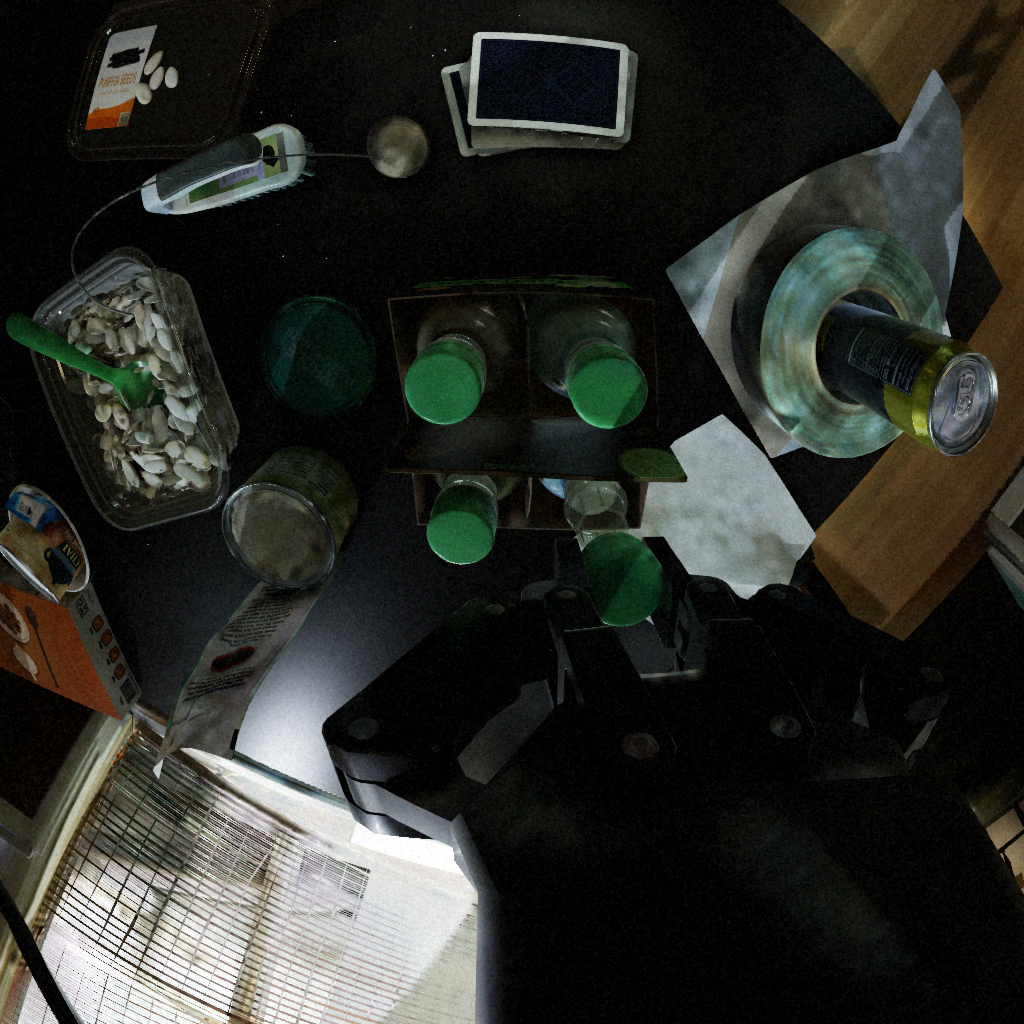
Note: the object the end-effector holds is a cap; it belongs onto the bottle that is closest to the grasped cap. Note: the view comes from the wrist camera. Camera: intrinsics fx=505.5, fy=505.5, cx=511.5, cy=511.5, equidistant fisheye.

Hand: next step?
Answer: Tilt the cap's tail end 6° left and 17° away from the camera, pivoting on its leading end. Shift the cap 1.9 mm away from the camera. Then push it straight on.
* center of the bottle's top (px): (602, 530)
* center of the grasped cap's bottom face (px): (613, 568)
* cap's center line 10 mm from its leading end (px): (619, 579)
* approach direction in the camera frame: [0.01, -0.50, 0.86]
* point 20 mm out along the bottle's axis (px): (610, 561)
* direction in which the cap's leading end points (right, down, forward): [0.00, -0.22, 0.98]
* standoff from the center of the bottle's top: 26.8 mm
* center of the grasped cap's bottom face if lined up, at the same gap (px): (613, 573)
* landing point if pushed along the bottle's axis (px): (602, 525)
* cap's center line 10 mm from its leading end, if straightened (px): (618, 587)
